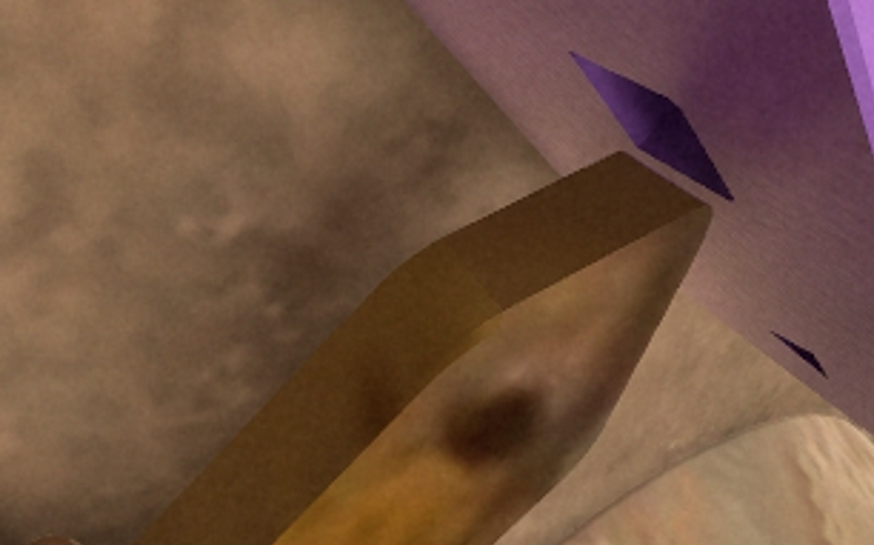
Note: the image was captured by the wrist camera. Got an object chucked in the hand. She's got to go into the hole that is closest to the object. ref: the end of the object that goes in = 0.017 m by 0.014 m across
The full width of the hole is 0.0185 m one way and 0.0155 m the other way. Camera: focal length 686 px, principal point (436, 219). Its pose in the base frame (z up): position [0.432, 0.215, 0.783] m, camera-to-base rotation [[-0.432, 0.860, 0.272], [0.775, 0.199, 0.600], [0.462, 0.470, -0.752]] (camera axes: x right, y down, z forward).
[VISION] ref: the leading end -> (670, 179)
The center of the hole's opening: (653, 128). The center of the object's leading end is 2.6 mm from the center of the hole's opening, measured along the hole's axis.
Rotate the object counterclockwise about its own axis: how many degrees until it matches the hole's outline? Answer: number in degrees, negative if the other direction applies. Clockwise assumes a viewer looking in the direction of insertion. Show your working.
Across its leading end, its midline runs from (628, 152) to (717, 210)
Matched to the hole, that would run from (628, 152) to (718, 211)
So it's rolled about 1° counterclockwise
Final answer: -1

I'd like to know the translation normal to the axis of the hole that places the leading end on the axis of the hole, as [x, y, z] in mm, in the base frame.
[-1.4, -3.9, -2.8]

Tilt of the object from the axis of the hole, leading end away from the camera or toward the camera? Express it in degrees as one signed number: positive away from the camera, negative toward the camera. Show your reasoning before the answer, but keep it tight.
If it were straight, the object would be seen about 78° from end-on
It's seen about 80° from end-on
Its rear end leans 80 - 78 = 2° away from the camera, so its leading end points toward the camera
Final answer: -2

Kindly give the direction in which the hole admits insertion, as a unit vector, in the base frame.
[-0.94, 0.34, 0.00]

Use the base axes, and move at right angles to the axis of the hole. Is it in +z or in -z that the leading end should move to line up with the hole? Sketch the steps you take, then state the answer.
Move right ≈ -4.8 mm, along [0.21, 0.59, 0.78]
Move away from the camera ≈ -1.5 mm, along [0.26, 0.73, -0.63]
z: -4.8 × 0.78 + -1.5 × -0.63 = -2.8 mm
Final answer: -z

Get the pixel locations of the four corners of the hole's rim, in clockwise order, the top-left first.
(567, 50), (676, 101), (738, 206), (637, 148)

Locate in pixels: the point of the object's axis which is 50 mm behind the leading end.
(349, 508)

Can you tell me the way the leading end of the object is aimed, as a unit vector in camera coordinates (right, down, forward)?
[0.68, -0.73, -0.08]

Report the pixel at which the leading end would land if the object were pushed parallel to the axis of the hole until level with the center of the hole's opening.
(687, 161)
